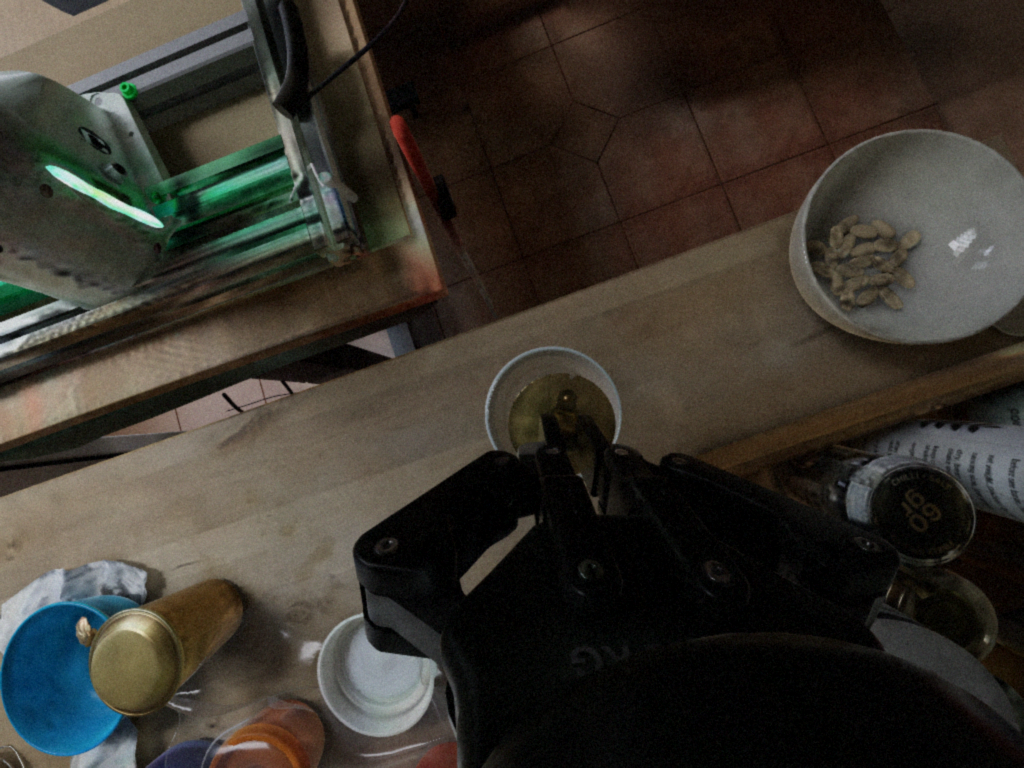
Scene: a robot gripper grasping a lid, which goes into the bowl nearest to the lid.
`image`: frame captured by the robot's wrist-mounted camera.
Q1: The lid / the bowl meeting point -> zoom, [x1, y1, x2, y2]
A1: [470, 270, 730, 530]
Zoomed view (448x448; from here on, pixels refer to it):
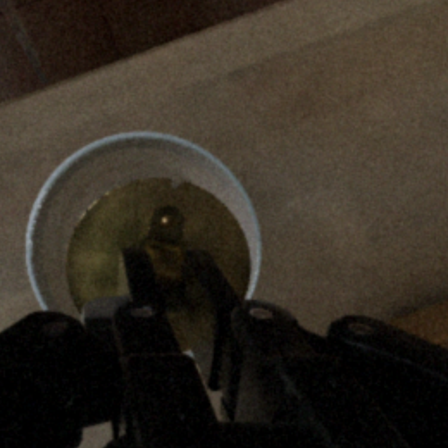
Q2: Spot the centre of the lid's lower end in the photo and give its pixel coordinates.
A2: [156, 267]
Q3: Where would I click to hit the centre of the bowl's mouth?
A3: [142, 249]
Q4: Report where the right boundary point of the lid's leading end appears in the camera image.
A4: [250, 267]
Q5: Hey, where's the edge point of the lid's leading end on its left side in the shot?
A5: [65, 267]
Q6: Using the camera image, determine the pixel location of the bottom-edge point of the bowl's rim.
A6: [143, 363]
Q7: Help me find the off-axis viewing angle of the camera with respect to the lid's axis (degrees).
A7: 16°
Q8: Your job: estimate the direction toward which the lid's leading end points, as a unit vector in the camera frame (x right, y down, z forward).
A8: [0.08, -0.15, 0.99]
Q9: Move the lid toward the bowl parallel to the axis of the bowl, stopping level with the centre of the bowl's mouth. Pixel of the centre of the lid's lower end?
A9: [153, 263]
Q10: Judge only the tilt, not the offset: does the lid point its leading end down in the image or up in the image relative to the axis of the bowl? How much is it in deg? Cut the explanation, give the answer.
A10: Up, 12°
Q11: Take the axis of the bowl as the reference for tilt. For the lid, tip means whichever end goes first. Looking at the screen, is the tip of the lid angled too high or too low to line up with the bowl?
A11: Too high
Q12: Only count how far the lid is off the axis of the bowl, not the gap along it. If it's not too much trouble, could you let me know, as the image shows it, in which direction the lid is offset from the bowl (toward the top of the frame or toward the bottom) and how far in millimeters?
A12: Toward the bottom of the frame, 5 mm
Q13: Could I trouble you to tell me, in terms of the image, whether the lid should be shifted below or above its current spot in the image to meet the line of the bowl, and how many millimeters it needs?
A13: Above, 5 mm
